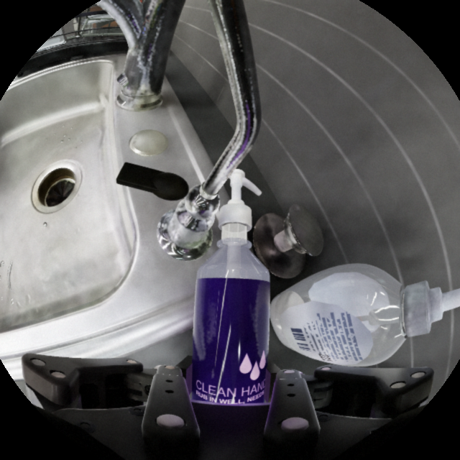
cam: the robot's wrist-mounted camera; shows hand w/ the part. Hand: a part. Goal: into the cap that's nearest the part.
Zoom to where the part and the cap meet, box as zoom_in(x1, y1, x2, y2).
zoom_in(180, 210, 300, 330)
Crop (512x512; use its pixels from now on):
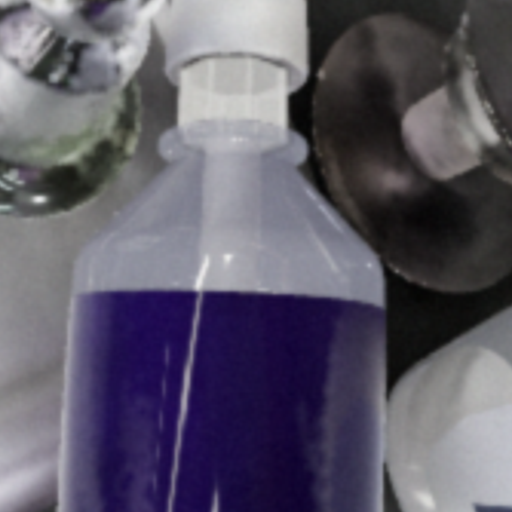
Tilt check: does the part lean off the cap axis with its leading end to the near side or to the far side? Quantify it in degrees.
1 degree to the far side
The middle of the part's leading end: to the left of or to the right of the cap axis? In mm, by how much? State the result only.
0.1 mm left
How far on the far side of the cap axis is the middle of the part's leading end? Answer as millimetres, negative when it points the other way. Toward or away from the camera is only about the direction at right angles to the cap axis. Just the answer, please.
-2.2
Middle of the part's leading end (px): [235, 78]
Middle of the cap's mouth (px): [236, 77]
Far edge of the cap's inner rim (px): [235, 98]
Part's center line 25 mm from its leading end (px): [230, 225]
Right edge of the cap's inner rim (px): [294, 79]
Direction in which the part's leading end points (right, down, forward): [0.04, -0.92, 0.39]
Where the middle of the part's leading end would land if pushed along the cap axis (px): [235, 72]
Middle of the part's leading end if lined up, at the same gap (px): [235, 83]
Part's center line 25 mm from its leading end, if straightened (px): [228, 226]
